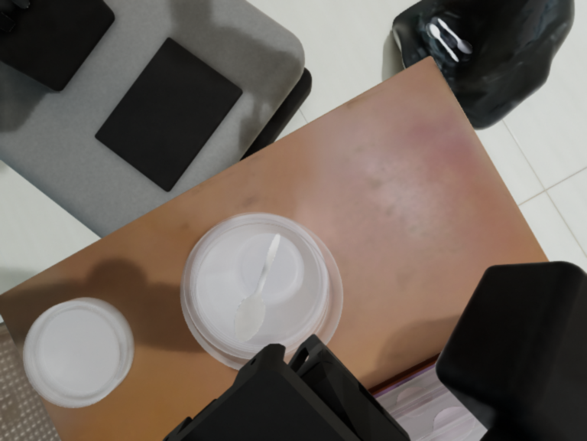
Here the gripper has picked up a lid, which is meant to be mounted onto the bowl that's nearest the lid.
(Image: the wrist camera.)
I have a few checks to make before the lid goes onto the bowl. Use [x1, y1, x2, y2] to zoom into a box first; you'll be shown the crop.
[110, 150, 390, 430]
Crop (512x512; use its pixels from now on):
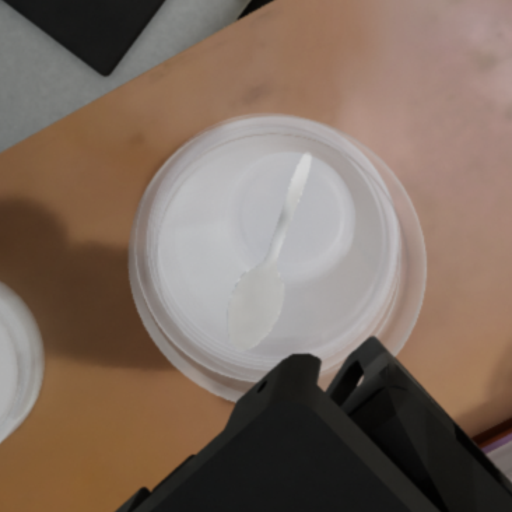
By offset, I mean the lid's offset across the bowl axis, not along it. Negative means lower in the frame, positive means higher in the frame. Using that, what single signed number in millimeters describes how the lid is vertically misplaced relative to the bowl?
-2.9 mm
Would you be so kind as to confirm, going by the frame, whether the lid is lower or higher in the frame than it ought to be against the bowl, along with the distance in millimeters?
Lower, 2.9 mm
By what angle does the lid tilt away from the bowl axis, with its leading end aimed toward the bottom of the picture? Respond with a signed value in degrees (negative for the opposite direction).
-6
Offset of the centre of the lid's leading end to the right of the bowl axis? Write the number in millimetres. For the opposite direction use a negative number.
6.7
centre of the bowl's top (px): (265, 247)
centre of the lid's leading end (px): (277, 260)
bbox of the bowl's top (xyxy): [133, 113, 400, 384]
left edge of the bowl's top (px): (132, 246)
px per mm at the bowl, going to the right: 2.3
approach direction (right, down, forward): [0.03, 0.03, 1.00]
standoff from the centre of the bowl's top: 9.8 mm
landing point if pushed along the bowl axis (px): (281, 254)
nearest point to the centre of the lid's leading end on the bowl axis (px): (261, 253)
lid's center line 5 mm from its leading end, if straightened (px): (275, 264)
